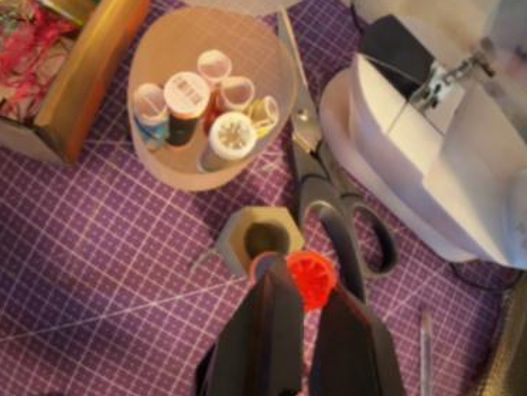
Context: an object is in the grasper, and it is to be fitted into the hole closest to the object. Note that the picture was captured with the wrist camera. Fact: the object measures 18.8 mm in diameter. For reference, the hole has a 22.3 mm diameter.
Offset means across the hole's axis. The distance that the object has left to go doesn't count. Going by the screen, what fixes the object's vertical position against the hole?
Bring it higher

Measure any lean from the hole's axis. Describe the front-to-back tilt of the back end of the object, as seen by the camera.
Leaning toward the camera

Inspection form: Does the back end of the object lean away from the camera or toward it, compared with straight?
The back end leans 6° toward the camera.
